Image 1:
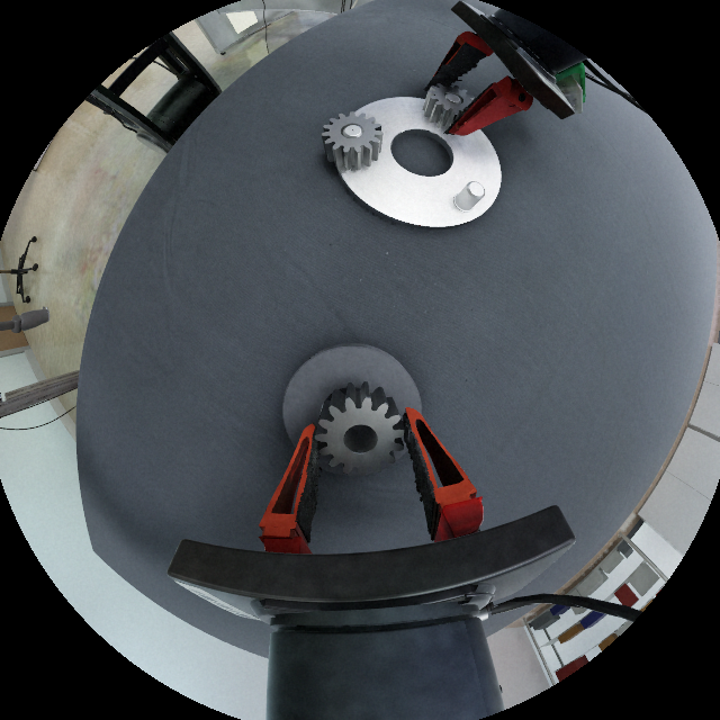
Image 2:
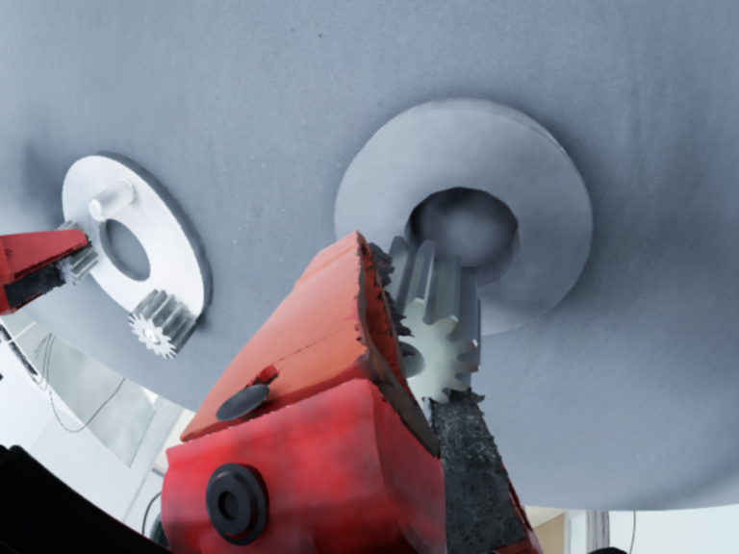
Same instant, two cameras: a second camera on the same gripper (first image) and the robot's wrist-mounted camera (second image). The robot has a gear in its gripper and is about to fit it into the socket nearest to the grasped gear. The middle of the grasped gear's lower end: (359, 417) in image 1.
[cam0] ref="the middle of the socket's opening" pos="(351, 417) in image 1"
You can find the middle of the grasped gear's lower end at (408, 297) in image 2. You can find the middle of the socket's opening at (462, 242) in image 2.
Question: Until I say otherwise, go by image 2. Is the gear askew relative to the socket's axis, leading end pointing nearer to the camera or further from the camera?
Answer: further
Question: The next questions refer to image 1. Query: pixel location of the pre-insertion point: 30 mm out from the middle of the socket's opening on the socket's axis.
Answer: (349, 436)
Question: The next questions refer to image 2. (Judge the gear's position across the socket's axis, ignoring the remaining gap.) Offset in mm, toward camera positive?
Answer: -1 mm
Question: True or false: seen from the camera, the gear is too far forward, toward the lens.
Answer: False
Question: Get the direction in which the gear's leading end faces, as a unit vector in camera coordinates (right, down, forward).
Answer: [0.23, -0.58, 0.78]
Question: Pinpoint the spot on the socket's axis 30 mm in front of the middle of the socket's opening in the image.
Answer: (459, 294)
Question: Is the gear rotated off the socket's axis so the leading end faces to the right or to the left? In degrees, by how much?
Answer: 1 degree left
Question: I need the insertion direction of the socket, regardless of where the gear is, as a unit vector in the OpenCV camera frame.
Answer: [0.24, -0.60, 0.76]
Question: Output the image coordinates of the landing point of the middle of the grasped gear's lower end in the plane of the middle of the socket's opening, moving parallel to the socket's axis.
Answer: (422, 239)
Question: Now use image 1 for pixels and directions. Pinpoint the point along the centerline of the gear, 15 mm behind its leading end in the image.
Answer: (360, 430)
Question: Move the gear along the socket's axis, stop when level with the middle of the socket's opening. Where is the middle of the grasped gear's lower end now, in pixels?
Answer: (359, 398)
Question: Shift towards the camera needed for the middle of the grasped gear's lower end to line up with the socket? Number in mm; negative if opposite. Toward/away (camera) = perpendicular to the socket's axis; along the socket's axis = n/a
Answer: -14
